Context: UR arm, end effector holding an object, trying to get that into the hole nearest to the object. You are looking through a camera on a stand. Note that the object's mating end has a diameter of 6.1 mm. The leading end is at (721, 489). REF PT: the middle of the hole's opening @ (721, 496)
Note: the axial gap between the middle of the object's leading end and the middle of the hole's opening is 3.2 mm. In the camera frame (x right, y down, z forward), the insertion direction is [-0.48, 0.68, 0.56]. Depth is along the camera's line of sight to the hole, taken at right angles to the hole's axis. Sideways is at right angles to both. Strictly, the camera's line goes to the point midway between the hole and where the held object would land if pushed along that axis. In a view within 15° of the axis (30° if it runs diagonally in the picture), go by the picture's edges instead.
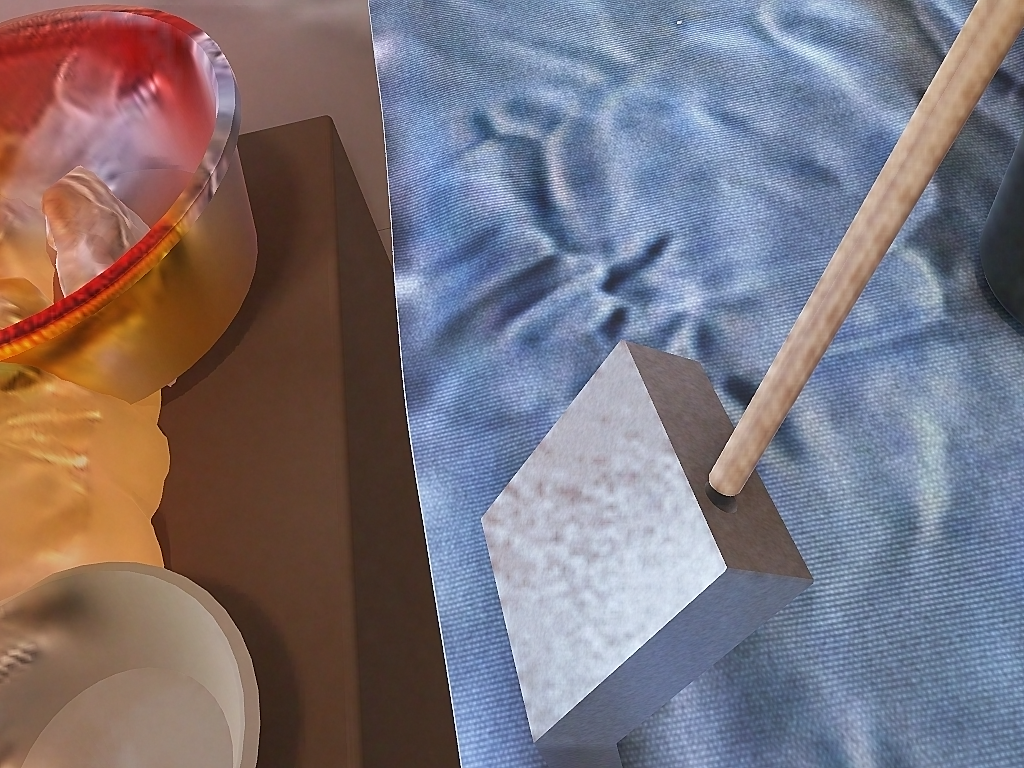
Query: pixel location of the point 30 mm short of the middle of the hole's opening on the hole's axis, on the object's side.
(841, 378)
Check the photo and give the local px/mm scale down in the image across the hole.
6.0
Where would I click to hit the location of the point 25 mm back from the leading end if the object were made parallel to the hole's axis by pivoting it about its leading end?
(822, 388)
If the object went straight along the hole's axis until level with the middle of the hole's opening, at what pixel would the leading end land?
(709, 500)
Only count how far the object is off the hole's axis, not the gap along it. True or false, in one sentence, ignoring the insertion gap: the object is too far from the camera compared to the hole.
False, it is not too far from the camera.
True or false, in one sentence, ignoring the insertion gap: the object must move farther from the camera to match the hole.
True, it must move farther from the camera.
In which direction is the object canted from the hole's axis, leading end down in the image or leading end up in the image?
Down
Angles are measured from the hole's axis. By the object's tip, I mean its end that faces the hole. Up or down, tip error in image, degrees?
Down 13.0°
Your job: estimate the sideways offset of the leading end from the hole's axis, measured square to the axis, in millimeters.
4
